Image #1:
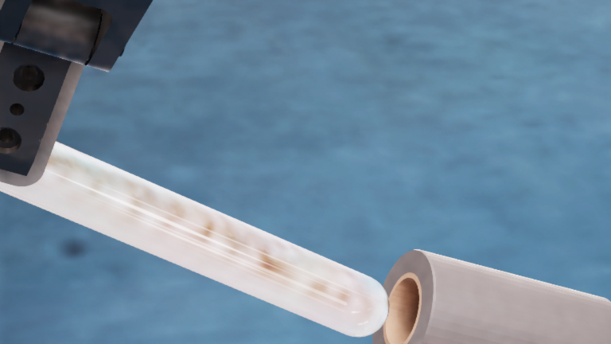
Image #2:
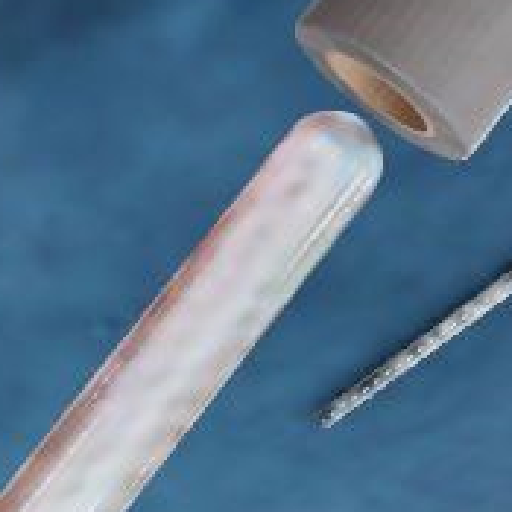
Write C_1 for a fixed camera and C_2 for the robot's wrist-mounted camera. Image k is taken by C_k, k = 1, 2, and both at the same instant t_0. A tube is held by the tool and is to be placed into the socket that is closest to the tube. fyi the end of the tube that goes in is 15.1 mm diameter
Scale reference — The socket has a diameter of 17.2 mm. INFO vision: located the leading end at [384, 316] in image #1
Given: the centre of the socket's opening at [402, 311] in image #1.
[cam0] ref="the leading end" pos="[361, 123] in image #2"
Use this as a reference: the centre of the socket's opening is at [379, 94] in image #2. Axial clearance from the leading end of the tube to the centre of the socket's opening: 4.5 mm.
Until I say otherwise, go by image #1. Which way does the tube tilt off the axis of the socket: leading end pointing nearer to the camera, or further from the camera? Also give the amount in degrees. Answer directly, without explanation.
0 degrees
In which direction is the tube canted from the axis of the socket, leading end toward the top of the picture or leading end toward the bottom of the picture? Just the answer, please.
down
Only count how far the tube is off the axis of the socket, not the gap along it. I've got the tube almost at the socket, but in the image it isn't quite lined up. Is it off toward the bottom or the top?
bottom
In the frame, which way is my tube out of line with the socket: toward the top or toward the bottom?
bottom
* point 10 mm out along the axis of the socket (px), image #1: [366, 303]
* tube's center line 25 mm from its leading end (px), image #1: [296, 279]
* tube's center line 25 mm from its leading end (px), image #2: [259, 253]
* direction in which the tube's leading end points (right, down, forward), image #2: [0.61, -0.78, 0.12]
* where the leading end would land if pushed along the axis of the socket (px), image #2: [380, 99]
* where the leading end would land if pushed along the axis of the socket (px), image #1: [400, 320]
